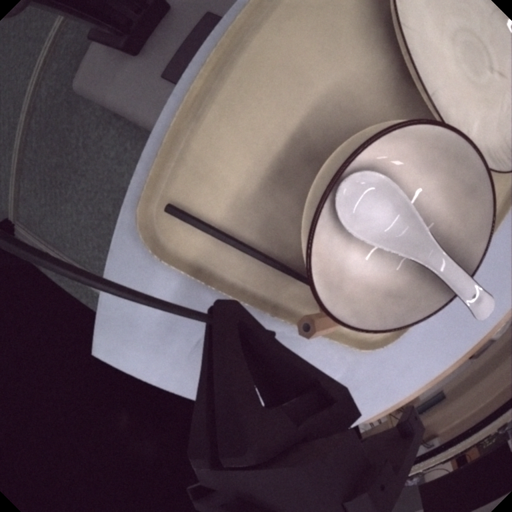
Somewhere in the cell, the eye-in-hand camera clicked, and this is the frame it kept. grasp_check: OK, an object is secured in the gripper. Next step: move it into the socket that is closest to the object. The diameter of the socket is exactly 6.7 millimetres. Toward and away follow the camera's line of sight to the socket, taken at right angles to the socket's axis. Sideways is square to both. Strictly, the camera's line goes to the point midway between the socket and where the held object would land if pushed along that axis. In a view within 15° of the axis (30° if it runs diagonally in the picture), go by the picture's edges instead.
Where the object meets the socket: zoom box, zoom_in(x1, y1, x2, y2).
zoom_in(220, 290, 320, 390)
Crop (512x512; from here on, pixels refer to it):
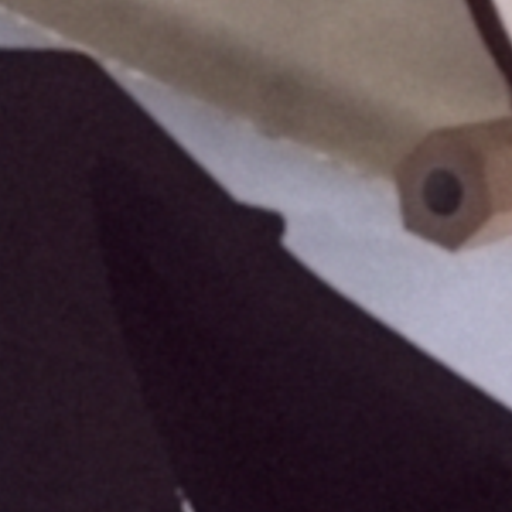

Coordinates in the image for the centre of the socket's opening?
(441, 192)

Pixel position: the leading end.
(277, 229)

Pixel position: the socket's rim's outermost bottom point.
(447, 216)

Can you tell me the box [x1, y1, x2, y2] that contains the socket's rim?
[421, 167, 463, 217]

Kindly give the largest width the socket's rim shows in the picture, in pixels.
50 px

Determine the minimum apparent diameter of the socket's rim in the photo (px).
41 px

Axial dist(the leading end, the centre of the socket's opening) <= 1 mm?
no

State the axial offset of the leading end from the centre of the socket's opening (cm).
3.31 cm

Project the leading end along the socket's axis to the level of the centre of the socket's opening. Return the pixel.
(441, 192)

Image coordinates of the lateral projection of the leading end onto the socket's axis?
(278, 229)

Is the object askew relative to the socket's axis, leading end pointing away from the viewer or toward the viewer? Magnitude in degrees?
Hard to tell from this view: somewhere between 37° toward and 5° away. A closer look or another angle would help.

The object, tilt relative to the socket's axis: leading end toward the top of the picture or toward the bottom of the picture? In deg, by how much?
Unclear from this view: somewhere between 0° and 43° down. A closer look or another angle would help.

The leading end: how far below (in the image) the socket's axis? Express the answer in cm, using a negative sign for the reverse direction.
-0.01

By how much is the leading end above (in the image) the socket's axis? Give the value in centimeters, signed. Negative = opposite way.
0.01

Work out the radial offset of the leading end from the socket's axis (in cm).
0.01 cm
